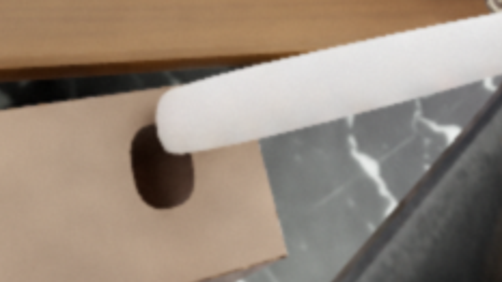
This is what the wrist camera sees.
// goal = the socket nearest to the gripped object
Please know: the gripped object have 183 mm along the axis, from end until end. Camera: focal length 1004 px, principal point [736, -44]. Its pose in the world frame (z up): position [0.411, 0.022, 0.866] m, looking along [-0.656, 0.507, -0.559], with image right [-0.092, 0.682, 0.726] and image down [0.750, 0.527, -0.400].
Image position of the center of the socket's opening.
[162, 165]

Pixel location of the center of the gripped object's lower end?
[162, 125]

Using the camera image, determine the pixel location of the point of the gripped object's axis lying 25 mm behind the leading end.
[241, 105]

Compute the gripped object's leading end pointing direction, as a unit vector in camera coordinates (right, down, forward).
[-0.87, 0.22, 0.45]

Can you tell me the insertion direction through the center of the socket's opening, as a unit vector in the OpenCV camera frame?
[-0.73, 0.40, 0.56]

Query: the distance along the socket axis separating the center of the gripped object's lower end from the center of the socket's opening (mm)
2

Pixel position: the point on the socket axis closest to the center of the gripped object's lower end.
[166, 163]

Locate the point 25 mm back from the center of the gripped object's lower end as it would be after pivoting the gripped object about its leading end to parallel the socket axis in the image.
[216, 84]

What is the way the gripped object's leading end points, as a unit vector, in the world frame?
[-0.05, -0.24, -0.97]

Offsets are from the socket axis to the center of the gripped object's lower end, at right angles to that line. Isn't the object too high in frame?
Yes

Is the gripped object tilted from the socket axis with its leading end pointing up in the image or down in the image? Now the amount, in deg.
4 degrees up

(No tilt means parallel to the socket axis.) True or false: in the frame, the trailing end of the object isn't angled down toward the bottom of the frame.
False

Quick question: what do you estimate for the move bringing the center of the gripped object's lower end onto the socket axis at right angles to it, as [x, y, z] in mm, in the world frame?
[6.9, 4.0, 0.0]

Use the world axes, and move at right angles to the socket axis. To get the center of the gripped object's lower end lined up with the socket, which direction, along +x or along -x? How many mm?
7 mm +x
